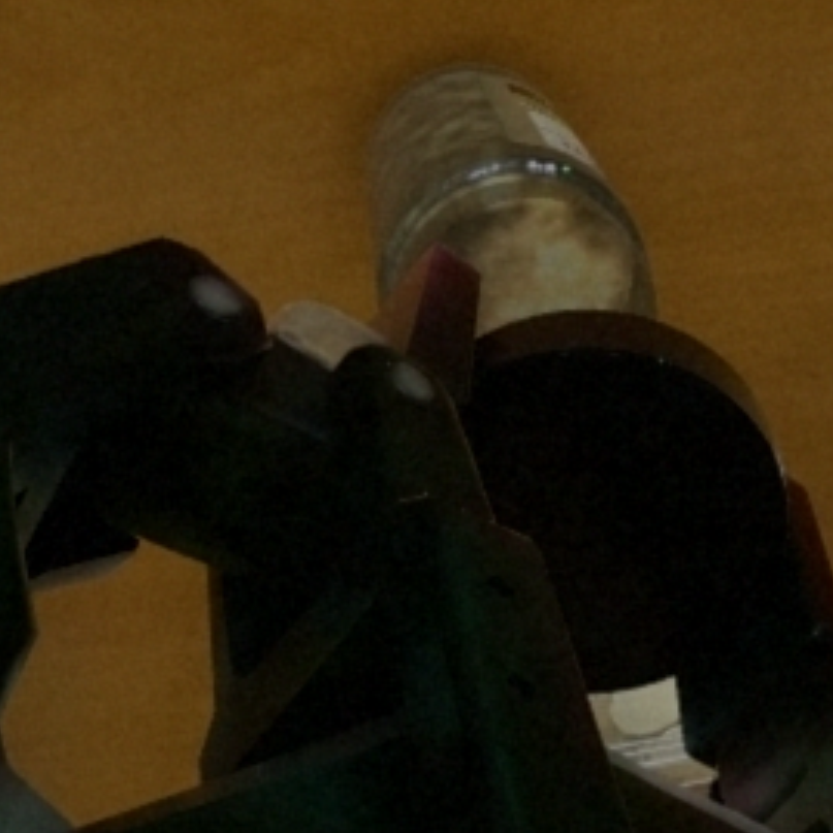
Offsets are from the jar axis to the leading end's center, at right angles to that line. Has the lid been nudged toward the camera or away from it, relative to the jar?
Away from it
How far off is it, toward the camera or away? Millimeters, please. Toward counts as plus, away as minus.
-5 mm
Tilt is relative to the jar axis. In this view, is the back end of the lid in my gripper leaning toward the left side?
Yes
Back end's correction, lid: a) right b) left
a
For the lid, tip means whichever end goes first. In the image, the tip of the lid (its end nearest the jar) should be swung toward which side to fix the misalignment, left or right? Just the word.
left
